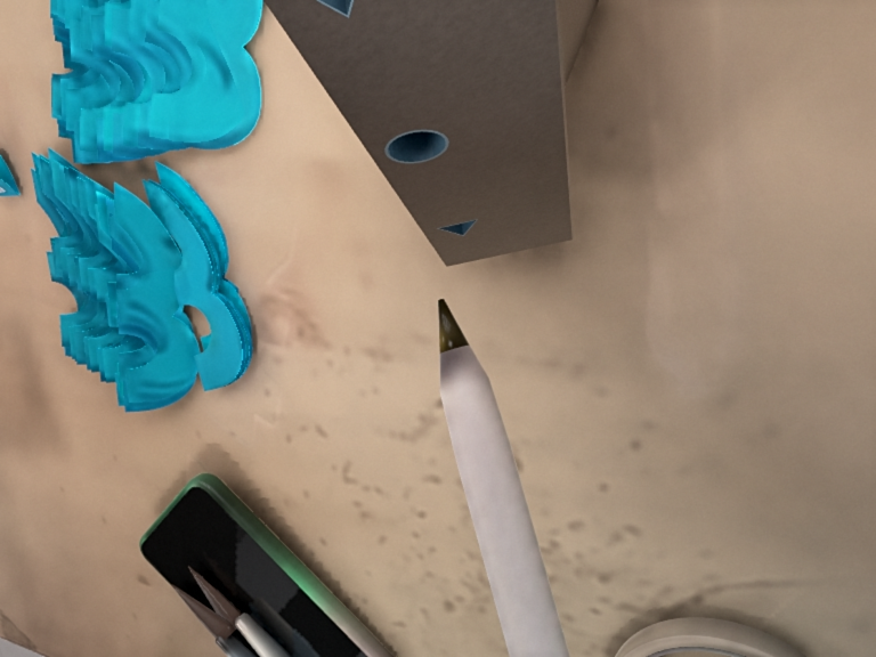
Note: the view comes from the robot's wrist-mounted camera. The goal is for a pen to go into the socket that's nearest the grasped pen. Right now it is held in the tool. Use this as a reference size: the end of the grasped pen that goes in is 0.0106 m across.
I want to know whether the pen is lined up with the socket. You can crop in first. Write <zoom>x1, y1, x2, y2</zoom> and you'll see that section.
<zoom>170, 100, 680, 610</zoom>
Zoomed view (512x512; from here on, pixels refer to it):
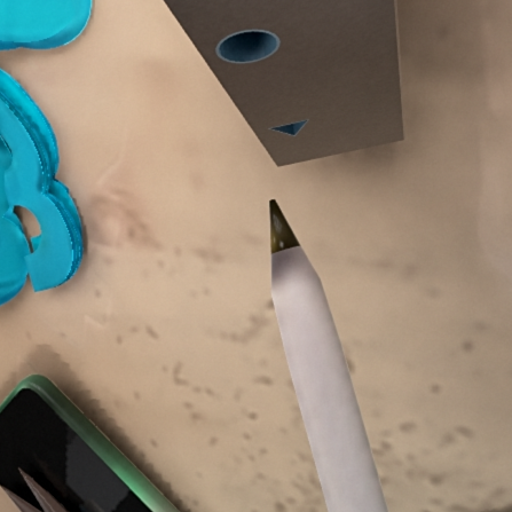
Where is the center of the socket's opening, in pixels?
(248, 47)
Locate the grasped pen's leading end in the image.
(272, 199)
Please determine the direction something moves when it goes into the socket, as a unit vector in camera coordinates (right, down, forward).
[-0.15, -0.96, 0.23]
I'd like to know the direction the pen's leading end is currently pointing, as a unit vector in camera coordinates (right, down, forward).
[-0.27, -0.96, 0.08]
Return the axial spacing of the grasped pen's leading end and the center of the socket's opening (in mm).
31 mm
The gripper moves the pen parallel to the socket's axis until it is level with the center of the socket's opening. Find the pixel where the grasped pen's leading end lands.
(248, 51)
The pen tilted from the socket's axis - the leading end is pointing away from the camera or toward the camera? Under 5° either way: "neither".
toward
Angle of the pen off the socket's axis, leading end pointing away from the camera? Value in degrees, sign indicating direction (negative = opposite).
-9
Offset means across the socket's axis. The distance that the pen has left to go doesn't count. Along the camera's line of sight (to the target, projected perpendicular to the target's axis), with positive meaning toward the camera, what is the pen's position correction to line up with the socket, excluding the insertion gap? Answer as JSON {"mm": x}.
{"mm": 2}
